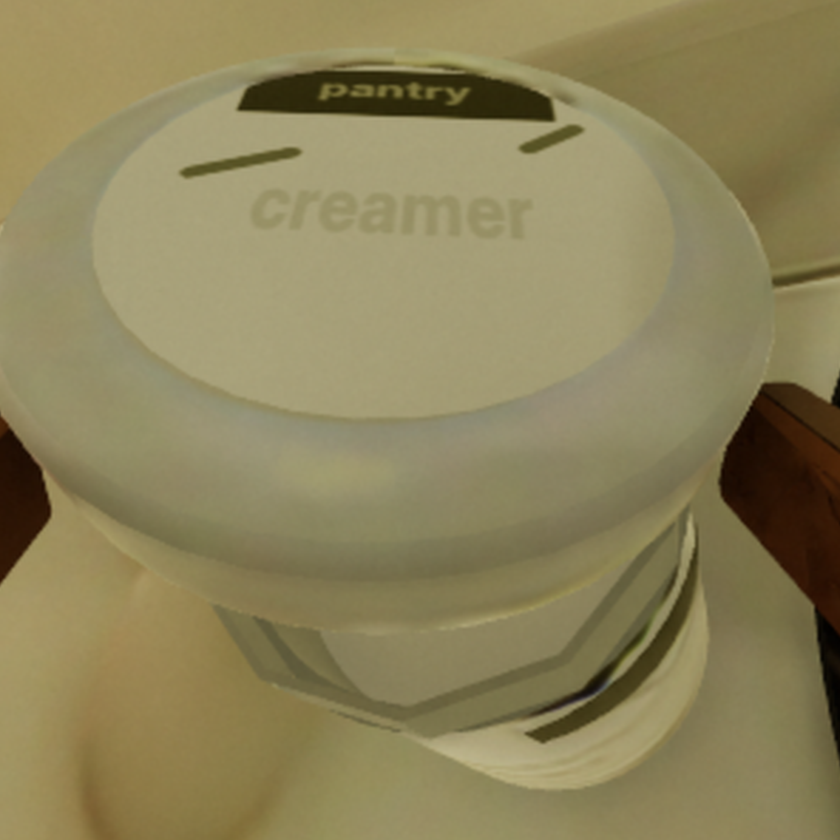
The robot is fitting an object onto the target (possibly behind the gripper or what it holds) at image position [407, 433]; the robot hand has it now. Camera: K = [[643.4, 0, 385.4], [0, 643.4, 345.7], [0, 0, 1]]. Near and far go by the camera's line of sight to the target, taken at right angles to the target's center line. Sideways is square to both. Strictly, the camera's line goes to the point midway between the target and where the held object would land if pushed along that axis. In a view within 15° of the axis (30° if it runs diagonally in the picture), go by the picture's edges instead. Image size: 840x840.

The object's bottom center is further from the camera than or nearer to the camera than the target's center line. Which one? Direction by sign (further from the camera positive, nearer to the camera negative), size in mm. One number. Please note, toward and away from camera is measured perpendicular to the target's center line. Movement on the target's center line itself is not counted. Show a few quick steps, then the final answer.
Bottom at (381,300), target at (407,433)
Gap along the axis ≈ 25.1 mm
Pushed straight on, it lands at (436,402)
Its miss has a component of 12.2 px further from the camera
Scale that way ≈ 4.87 px/mm
Offset = 12.2 / 4.87 = 2.5 mm
Answer: 2.5

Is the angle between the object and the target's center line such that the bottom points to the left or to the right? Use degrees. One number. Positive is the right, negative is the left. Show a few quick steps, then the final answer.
Bottom at (381,300)
10 mm back along its center line: (380,242)
If it were straight, that would be at (353,247)
The difference has a component of 25.9 px to the right
At about 7.97 px/mm, that's 25.9 / 7.97 = 3.2 mm
Its rear end leans asin(3.2 / 10) = 19° that way, so its bottom points to the left
Answer: -19

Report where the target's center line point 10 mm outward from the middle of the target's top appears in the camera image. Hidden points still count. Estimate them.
(385,398)

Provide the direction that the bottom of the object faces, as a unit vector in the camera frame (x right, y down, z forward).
[0.01, 0.67, 0.75]

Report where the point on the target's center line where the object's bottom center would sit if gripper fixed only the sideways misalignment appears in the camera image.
(345,335)
